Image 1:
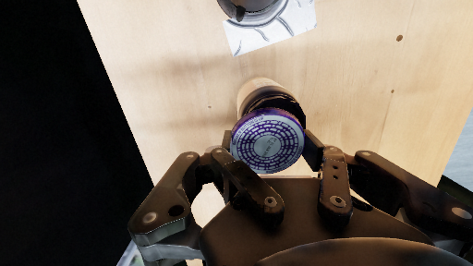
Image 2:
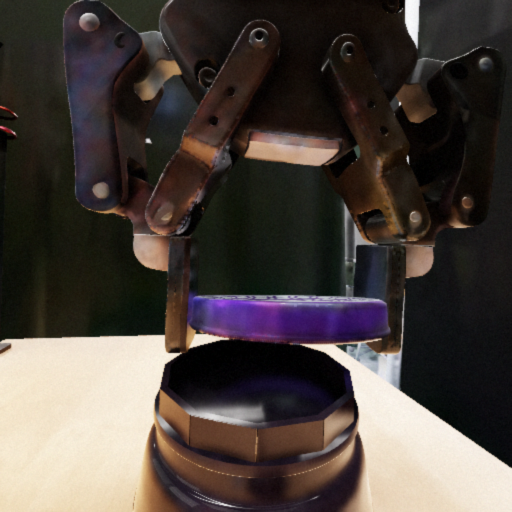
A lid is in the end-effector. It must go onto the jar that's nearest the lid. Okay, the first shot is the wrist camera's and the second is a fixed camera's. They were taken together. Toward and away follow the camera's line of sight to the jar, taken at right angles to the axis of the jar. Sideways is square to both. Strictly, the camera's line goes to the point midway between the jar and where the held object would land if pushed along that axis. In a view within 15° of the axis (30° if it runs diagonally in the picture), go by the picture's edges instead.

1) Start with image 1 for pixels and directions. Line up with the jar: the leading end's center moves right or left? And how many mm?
right, 12.8 mm
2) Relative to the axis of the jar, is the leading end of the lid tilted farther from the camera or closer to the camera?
closer
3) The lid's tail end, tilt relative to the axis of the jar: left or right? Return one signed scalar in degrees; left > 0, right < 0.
3
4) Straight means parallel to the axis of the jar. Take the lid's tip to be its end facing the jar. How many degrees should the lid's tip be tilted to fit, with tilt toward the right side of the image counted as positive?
-3°
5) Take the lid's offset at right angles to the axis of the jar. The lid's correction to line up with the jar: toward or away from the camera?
Toward
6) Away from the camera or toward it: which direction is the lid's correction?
Toward the camera.
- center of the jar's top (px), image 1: (275, 128)
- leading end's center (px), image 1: (265, 141)
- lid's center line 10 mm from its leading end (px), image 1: (267, 147)
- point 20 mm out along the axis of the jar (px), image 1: (280, 137)
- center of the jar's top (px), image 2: (257, 366)
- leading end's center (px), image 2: (285, 324)
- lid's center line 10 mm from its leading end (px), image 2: (285, 296)
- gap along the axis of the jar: 11.7 mm
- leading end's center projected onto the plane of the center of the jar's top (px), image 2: (284, 357)
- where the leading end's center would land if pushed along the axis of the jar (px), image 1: (263, 135)
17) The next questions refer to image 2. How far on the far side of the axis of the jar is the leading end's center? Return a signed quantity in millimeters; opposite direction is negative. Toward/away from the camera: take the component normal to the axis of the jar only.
9.3
